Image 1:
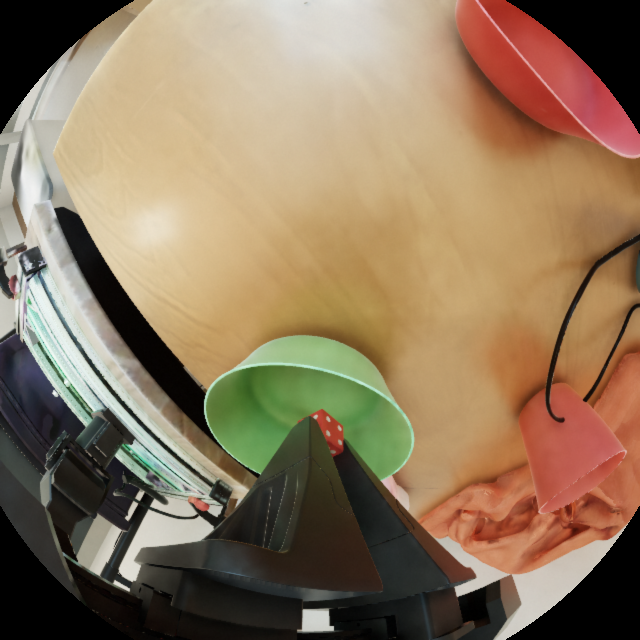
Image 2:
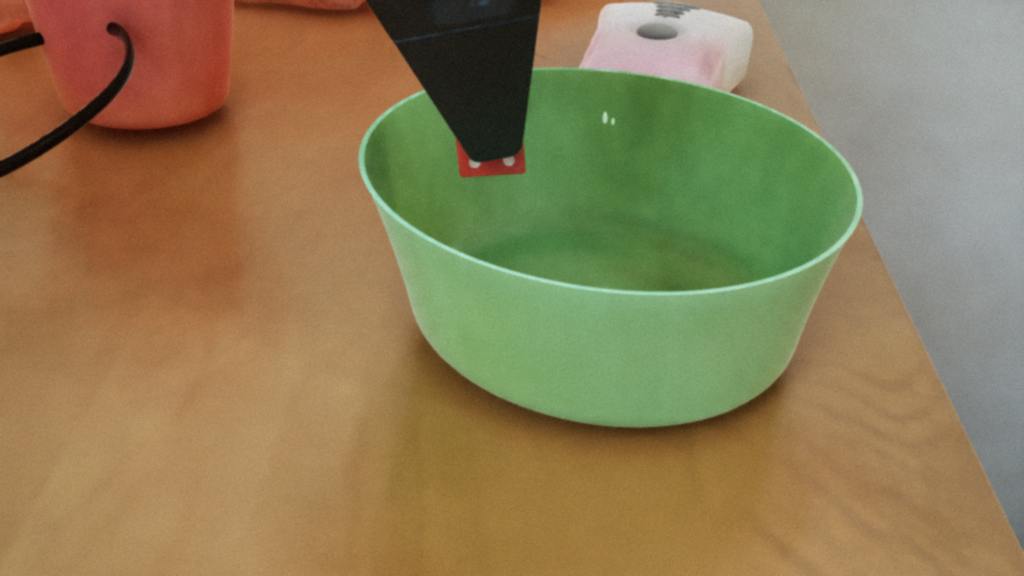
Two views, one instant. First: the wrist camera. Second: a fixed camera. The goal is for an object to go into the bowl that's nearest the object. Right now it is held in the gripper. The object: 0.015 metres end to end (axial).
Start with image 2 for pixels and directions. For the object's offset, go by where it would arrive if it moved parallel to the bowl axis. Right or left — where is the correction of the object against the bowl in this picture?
Right
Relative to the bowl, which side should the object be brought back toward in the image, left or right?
Right
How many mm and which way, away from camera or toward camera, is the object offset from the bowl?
22.3 mm toward the camera.
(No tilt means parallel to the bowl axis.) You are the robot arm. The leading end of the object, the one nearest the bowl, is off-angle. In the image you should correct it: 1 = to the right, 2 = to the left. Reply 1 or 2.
2
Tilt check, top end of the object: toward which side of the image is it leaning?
Left
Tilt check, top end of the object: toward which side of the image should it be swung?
Right
